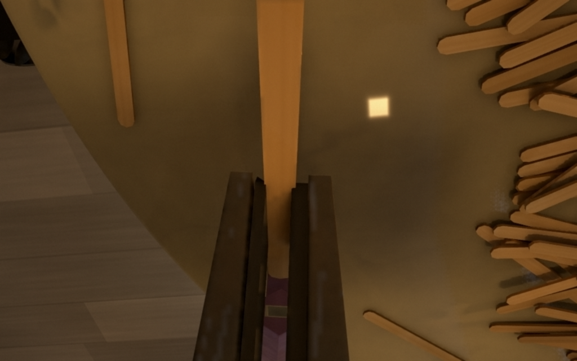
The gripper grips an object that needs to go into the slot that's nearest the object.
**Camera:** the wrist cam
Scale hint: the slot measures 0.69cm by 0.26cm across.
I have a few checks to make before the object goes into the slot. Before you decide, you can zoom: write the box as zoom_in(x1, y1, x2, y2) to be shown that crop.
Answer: zoom_in(220, 200, 360, 340)
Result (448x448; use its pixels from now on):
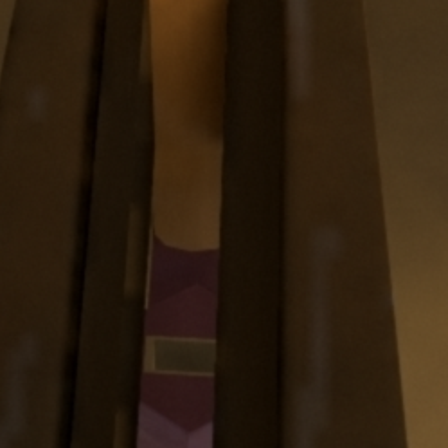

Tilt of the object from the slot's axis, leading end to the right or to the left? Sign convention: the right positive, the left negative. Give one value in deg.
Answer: 1.4

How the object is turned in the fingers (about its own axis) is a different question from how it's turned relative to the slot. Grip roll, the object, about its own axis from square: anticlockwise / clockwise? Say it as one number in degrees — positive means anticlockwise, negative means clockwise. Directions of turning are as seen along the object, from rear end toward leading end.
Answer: -1.2

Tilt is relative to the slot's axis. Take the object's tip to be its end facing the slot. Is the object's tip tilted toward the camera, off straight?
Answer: Yes.

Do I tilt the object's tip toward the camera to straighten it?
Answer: No.

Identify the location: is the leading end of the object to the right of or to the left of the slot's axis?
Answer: Left

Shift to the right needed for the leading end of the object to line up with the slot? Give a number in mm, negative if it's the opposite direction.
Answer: 0.7

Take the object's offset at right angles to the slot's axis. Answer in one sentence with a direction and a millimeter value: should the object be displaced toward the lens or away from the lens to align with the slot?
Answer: It should be displaced 3.0 mm toward the lens.

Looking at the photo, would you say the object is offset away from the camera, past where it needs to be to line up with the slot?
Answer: Yes
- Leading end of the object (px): (192, 243)
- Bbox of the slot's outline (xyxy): [152, 339, 234, 374]
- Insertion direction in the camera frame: [-0.03, 0.50, 0.86]
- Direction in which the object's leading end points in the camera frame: [-0.01, 0.56, 0.83]
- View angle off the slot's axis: 16.0°
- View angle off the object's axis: 23.9°
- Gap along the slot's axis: 20.0 mm
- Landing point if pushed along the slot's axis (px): (187, 322)
